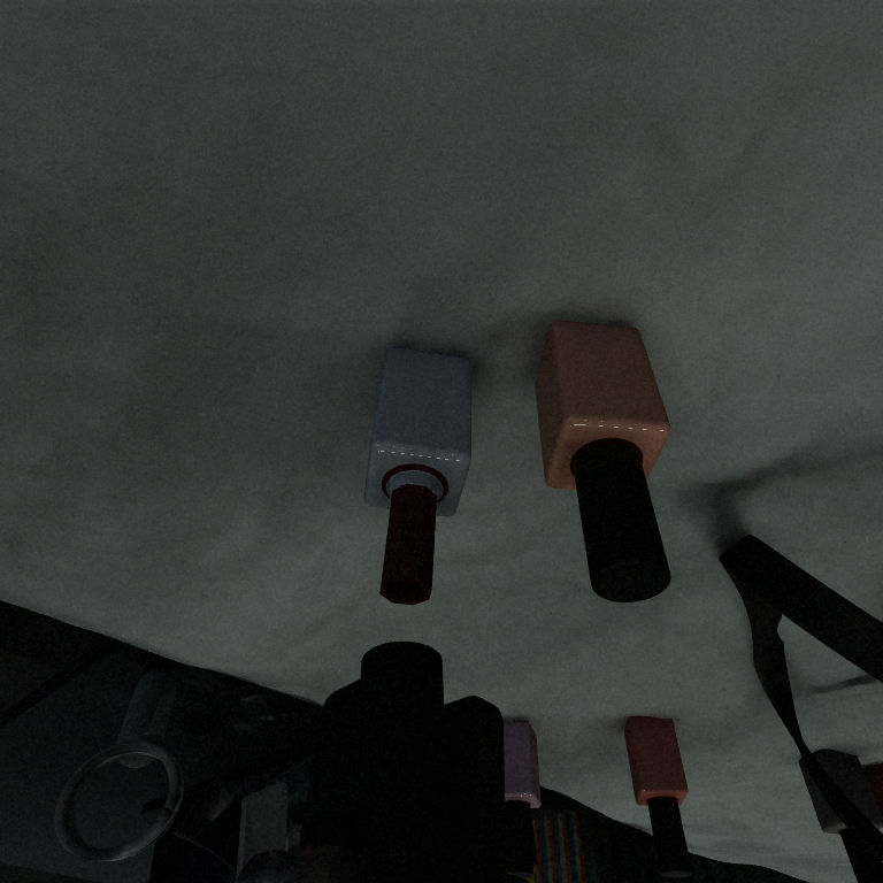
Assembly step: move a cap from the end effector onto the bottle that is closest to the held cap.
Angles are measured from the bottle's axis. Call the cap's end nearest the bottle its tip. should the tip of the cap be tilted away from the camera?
no

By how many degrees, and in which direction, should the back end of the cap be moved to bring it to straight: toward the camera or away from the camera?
2°, away from the camera

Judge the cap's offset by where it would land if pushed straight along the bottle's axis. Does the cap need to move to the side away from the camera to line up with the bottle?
Yes

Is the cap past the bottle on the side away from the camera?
No

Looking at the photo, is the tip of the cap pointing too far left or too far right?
It's pointing too far left.
